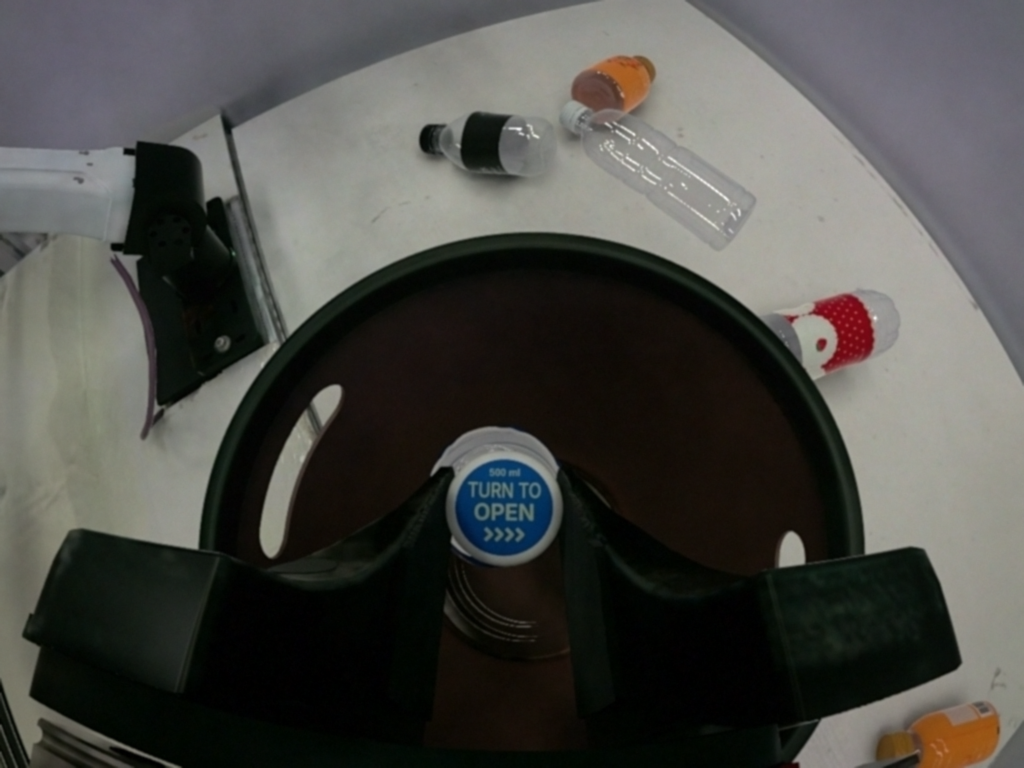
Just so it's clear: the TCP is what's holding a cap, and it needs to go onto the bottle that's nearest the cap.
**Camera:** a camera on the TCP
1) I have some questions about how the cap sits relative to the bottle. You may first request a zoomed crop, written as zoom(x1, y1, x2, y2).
zoom(370, 410, 620, 660)
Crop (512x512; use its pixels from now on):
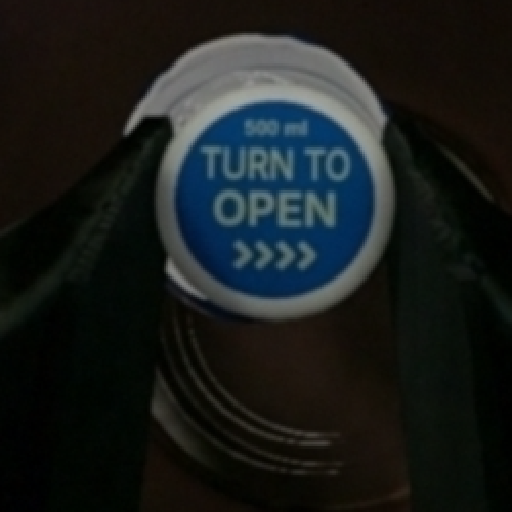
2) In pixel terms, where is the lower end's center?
(277, 207)
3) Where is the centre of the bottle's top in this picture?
(248, 143)
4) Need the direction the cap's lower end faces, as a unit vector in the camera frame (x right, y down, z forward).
[0.01, 0.31, 0.95]
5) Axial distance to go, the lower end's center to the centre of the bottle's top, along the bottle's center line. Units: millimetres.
Hard to tell when looking along the axis: about 22 to 40 mm. A look from the side would help.
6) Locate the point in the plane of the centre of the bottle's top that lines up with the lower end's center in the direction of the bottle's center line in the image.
(281, 221)
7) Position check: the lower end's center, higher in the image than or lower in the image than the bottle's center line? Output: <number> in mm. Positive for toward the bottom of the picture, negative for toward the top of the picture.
12.7
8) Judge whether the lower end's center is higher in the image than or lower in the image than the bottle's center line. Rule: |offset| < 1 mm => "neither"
lower
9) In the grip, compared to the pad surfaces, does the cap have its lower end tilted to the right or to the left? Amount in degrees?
right, 0.5 deg
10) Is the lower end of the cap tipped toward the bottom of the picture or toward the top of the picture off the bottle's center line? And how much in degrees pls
up, 1.1 deg
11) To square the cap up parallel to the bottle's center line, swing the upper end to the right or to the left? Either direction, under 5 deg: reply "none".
none
